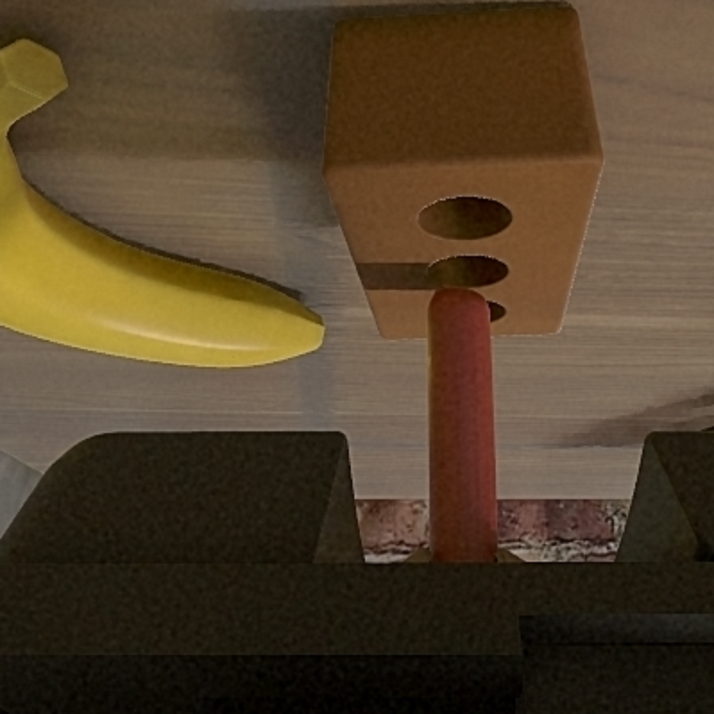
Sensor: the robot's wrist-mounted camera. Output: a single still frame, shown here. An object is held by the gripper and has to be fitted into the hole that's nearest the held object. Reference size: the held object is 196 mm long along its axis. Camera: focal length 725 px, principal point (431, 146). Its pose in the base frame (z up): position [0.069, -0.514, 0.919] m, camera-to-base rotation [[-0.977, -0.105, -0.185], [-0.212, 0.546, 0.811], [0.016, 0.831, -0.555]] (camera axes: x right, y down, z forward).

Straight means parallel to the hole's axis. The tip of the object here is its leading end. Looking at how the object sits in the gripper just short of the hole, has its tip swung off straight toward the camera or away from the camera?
Its tip has swung 4° away from the camera.
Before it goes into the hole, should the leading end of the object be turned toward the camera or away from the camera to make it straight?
toward
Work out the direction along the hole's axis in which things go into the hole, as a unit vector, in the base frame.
[0.00, 0.00, -1.00]
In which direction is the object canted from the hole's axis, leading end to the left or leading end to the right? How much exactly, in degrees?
5° right
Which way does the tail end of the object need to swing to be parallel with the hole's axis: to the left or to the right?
Right
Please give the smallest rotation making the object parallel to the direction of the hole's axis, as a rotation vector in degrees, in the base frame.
[-2, -6, 0]
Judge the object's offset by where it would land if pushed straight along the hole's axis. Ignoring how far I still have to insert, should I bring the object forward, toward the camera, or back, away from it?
I should bring it forward.
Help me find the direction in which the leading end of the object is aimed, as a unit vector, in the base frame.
[-0.10, 0.04, -0.99]
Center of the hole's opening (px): (467, 272)
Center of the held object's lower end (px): (457, 292)
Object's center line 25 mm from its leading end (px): (451, 395)
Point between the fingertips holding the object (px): (458, 568)
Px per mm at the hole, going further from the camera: 1.7
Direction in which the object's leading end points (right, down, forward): [0.08, -0.79, 0.61]
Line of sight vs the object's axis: 64°
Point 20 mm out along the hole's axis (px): (470, 353)
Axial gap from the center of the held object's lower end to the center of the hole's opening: 4.3 mm
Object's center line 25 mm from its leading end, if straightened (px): (461, 397)
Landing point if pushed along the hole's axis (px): (457, 275)
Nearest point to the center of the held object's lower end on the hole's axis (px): (467, 289)
